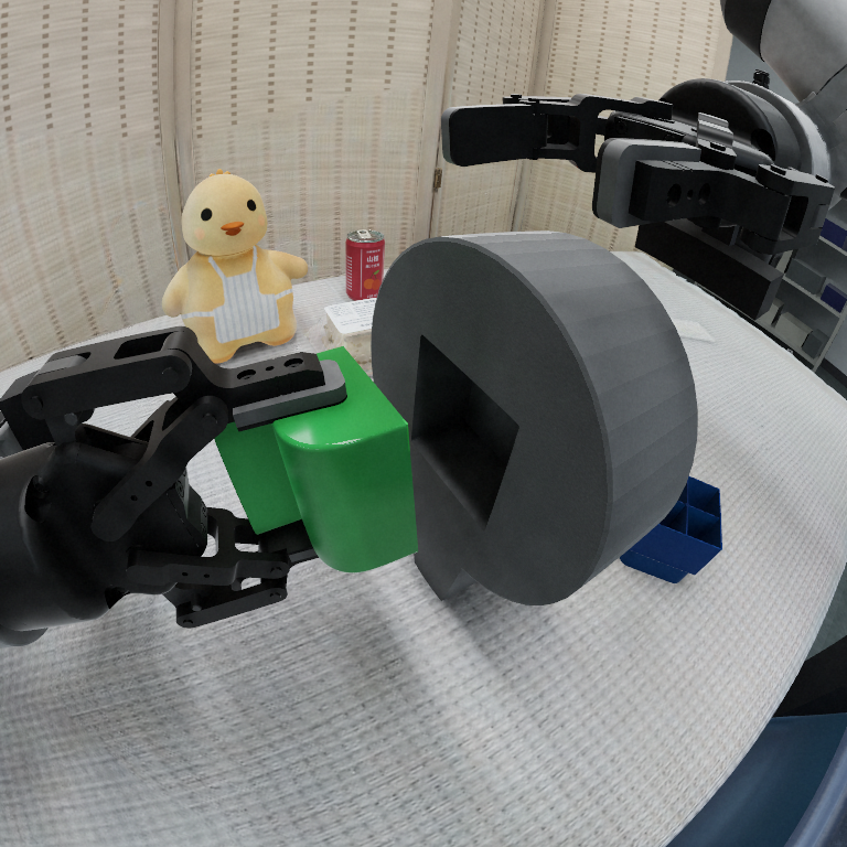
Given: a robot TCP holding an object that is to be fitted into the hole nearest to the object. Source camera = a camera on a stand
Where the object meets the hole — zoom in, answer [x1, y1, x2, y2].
[70, 200, 520, 650]
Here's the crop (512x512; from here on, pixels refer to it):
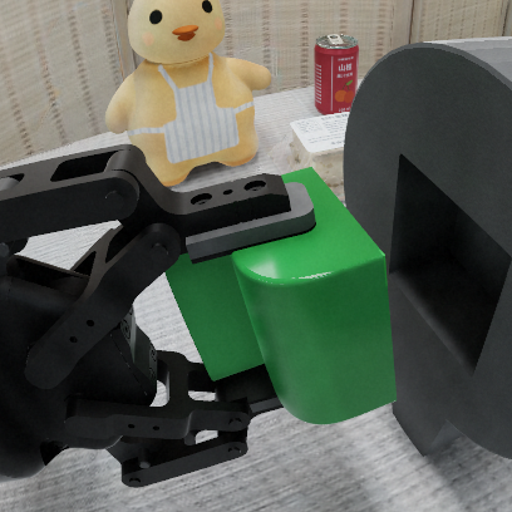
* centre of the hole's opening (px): (437, 267)
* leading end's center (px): (351, 281)
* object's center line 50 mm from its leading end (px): (213, 328)
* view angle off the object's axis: 76 degrees
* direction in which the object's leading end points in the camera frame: [0.89, -0.30, 0.35]
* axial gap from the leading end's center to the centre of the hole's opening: 33.7 mm
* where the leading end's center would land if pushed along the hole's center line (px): (432, 252)
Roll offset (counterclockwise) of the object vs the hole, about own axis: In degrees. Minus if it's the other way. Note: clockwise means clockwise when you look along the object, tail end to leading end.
+9
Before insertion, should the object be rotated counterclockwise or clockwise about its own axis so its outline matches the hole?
clockwise
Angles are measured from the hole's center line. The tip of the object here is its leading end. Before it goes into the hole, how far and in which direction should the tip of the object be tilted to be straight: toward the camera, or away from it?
5° away from the camera
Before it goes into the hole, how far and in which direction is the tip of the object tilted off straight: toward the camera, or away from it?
5° toward the camera
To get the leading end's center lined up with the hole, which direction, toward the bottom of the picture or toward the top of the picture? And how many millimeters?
down, 6.1 mm
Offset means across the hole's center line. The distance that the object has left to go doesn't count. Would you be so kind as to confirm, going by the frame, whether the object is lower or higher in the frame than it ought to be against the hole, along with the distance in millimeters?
Higher, 6.1 mm
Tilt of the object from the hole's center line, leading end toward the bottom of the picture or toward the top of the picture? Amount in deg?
down, 1 degree
